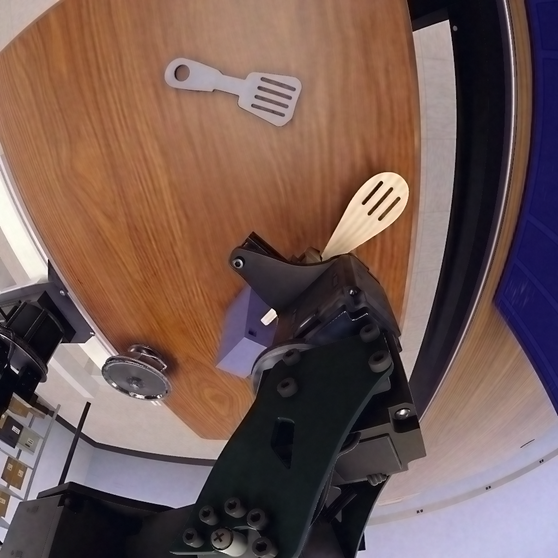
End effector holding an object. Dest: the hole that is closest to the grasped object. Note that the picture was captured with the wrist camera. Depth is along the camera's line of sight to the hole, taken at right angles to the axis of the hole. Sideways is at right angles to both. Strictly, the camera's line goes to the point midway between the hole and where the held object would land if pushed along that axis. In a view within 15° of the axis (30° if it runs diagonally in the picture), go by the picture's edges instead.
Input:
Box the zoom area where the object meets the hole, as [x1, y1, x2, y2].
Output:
[210, 270, 310, 370]
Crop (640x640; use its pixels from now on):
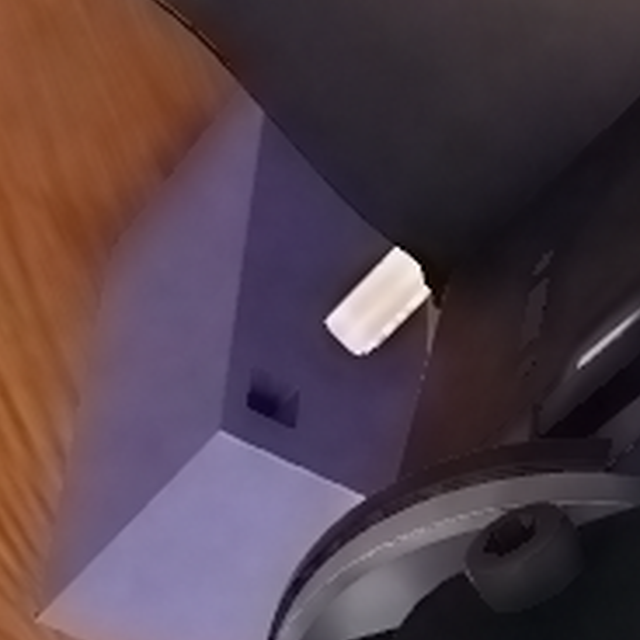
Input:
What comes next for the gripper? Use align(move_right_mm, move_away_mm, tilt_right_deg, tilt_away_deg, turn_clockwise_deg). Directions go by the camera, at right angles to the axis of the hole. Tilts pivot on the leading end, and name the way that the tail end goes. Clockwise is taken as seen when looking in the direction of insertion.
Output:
align(-1.3, -7.2, 0, -5, -34)
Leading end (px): (350, 334)
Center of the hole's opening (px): (273, 397)
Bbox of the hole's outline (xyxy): [246, 364, 300, 430]
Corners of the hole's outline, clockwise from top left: (252, 364), (300, 387), (296, 430), (246, 407)
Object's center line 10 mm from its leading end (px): (399, 284)
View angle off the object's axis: 57 deg
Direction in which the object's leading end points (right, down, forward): [-0.61, 0.68, 0.41]
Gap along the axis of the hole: 10 mm
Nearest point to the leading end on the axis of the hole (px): (316, 353)
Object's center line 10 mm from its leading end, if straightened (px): (396, 287)
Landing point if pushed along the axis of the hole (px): (307, 377)
